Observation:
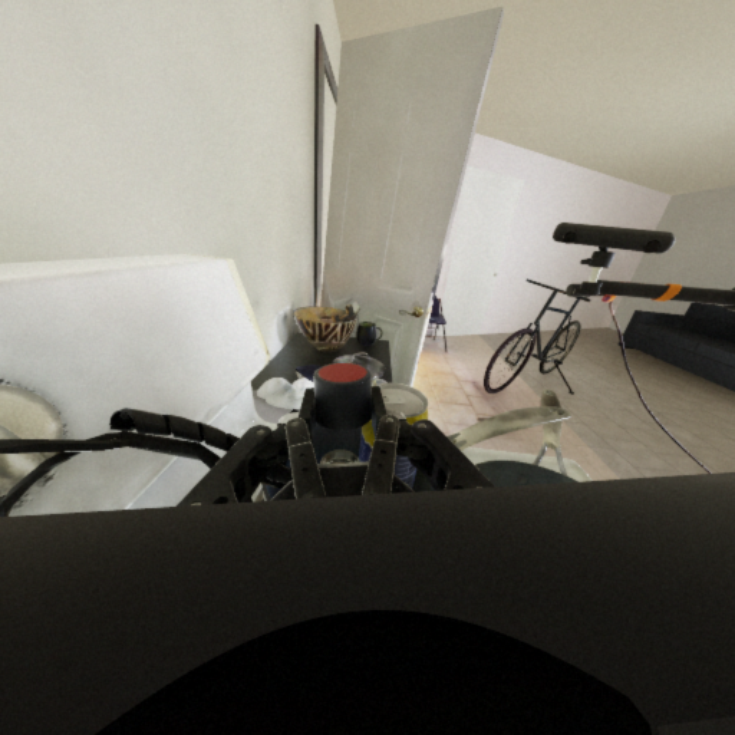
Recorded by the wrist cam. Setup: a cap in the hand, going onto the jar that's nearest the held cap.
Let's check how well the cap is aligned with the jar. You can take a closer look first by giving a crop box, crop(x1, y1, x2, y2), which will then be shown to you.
crop(250, 310, 440, 500)
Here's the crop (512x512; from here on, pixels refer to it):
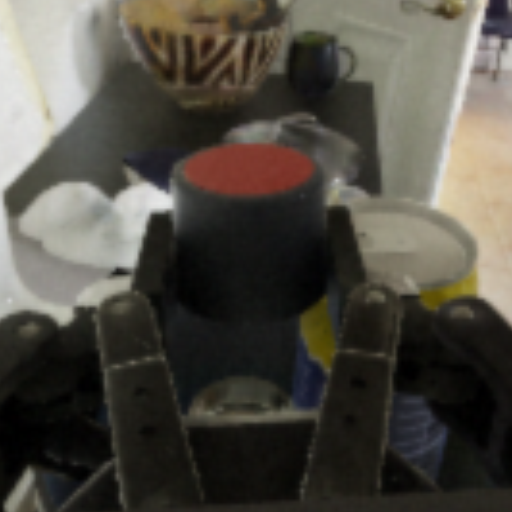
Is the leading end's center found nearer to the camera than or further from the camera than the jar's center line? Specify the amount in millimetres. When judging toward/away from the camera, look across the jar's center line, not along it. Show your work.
Leading end at [251, 279], jar at [243, 414]
Gap along the axis ≈ 48.5 mm
Pushed straight on, it lands at [243, 410]
Its miss has a component of 4.4 px further from the camera
Scale that way ≈ 2.45 px/mm
Offset = 4.4 / 2.45 = 1.8 mm
Answer: further, 1.8 mm
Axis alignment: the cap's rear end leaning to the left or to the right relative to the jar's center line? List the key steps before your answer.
Leading end at [251, 279]
30 mm back along its center line: [249, 180]
If it were straight, that would be at [257, 183]
The difference has a component of 8.2 px to the left
At about 3.8 px/mm, that's 8.2 / 3.8 = 2.2 mm
Its rear end leans asin(2.2 / 30) = 4° that way, so its leading end points to the right
Answer: left
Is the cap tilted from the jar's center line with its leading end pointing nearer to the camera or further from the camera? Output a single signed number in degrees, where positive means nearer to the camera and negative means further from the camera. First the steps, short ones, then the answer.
If it were straight, the cap would be seen about 55° from end-on
It's seen about 58° from end-on
Its rear end leans 58 - 55 = 3° further from the camera, so its leading end points nearer to the camera
Answer: 3
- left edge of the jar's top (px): [188, 412]
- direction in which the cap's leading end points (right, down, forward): [-0.02, 0.93, 0.37]
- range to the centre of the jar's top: 23.7 cm
